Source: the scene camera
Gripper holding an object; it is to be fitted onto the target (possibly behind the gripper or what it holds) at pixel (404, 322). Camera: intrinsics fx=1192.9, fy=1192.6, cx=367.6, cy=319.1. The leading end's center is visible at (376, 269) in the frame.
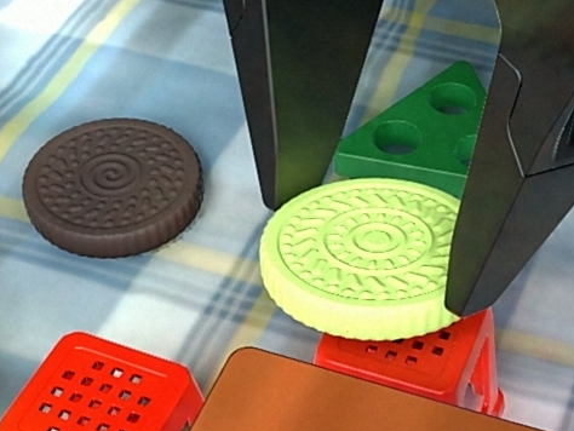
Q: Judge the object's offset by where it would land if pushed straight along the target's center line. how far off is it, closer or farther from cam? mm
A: farther, 7 mm
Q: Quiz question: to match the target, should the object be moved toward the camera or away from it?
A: Toward it
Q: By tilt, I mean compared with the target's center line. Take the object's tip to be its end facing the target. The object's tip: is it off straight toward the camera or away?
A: Toward, by 12°.
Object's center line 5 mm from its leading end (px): (376, 248)
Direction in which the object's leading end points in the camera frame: [-0.02, 0.78, 0.62]
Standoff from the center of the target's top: 7 mm
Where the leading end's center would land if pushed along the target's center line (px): (375, 295)
